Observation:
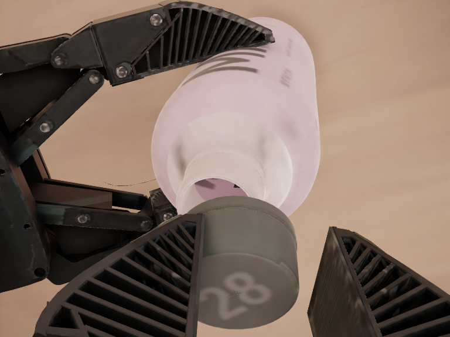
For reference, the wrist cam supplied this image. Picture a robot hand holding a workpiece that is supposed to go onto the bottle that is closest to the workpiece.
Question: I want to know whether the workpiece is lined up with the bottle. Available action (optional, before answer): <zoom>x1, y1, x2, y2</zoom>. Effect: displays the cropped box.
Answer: <zoom>120, 110, 340, 330</zoom>
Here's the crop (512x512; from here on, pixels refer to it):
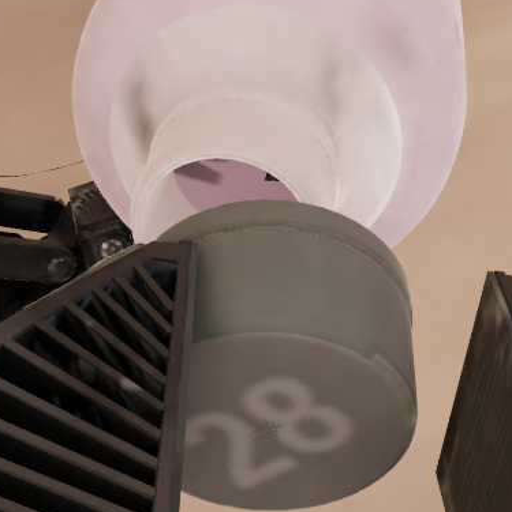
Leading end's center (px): [269, 301]
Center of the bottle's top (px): [224, 235]
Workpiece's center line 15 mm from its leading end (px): [267, 411]
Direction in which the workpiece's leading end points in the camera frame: [0.03, -0.61, 0.79]
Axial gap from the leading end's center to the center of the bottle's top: 17.4 mm
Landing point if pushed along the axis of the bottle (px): [287, 220]
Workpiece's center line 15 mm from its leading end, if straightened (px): [249, 389]
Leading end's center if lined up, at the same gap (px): [198, 316]
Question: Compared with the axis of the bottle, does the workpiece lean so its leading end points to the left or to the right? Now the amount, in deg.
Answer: Left, 9°
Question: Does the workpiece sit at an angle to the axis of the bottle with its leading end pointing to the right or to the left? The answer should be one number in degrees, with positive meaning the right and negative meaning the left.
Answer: -9
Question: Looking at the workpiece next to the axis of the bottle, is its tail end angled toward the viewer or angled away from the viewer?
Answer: Away
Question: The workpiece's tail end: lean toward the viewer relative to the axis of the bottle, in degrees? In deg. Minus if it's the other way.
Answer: -10
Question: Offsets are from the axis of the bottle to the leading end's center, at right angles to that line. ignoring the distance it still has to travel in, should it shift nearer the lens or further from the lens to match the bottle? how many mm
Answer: further from the lens, 4.5 mm
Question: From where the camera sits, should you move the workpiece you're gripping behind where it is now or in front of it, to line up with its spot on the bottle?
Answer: Behind
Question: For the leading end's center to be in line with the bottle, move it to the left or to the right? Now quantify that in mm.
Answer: Left, 7.1 mm
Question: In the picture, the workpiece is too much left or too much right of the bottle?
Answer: Too much right
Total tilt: 13°
